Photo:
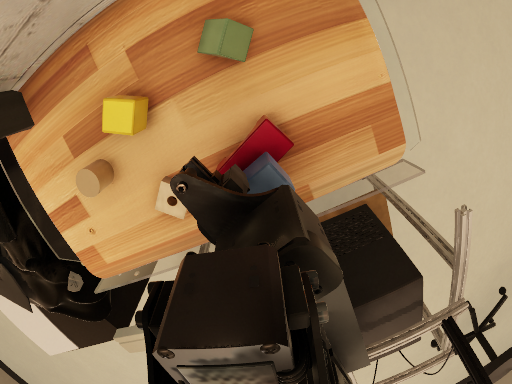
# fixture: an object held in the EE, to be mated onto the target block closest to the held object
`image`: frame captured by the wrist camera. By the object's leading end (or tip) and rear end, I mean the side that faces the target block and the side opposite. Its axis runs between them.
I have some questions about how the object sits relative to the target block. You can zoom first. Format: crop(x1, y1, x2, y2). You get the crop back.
crop(170, 40, 400, 270)
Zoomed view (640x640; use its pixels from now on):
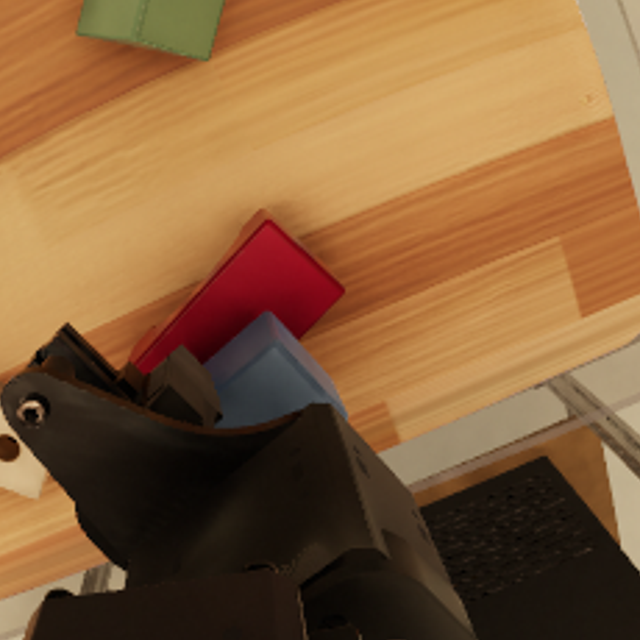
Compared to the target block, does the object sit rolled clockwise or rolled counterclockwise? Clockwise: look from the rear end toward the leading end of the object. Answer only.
clockwise
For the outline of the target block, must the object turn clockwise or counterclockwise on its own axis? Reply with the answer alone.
counterclockwise
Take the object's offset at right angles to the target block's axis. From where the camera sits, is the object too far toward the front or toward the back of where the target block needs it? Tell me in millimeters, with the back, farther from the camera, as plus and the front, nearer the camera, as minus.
+21.5 mm
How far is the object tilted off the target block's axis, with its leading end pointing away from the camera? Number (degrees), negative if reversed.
0.3
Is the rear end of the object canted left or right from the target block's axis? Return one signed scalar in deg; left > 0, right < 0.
-1.6
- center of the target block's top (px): [230, 336]
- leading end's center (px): [219, 413]
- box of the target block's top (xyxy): [117, 216, 348, 445]
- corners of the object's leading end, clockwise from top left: [108, 447], [267, 307], [333, 379], [175, 508]
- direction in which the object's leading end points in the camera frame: [-0.04, -0.40, 0.92]
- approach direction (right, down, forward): [-0.01, -0.40, 0.92]
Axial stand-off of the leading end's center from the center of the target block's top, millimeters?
Unclear at this size: roughly 0 to 20 mm. A closer look would settle it.
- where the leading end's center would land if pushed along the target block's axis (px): [219, 410]
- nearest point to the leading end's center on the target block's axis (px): [230, 339]
